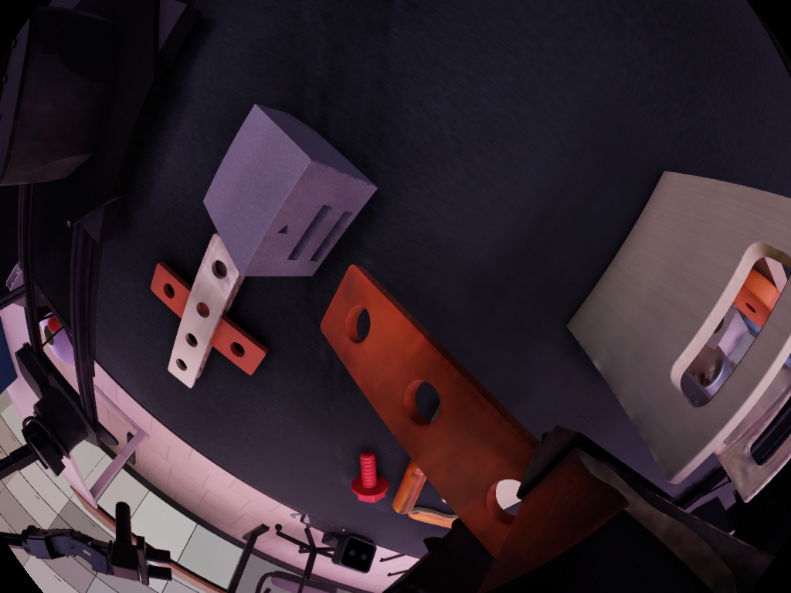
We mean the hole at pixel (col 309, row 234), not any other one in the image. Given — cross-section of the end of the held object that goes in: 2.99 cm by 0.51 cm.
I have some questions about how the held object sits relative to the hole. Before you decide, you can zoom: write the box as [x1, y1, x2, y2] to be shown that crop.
[130, 10, 590, 470]
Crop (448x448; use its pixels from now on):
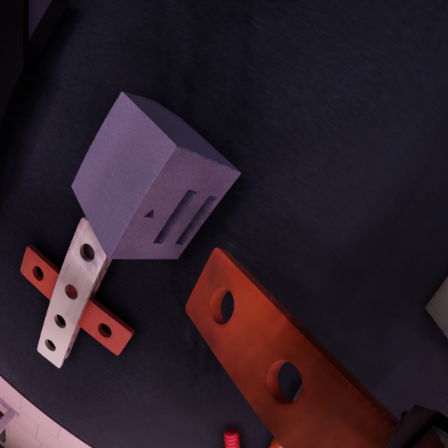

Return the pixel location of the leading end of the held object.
(203, 279)

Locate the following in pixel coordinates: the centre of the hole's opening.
(174, 218)

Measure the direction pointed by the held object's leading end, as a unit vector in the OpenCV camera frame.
[-0.55, -0.55, 0.63]

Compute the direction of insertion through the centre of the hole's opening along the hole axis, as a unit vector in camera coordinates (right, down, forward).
[-0.62, -0.72, 0.30]

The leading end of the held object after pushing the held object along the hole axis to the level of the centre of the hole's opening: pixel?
(161, 222)

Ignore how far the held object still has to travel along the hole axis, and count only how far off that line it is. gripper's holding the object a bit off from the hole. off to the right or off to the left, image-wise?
to the left

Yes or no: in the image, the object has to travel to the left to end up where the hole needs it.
No

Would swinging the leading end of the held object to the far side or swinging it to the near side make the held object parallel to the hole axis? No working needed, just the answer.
near side

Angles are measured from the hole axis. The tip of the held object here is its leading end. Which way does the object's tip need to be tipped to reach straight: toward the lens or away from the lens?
Toward the lens, by 22°.

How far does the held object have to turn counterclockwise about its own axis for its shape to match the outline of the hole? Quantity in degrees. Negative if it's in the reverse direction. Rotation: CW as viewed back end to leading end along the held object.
-2

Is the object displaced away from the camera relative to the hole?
No
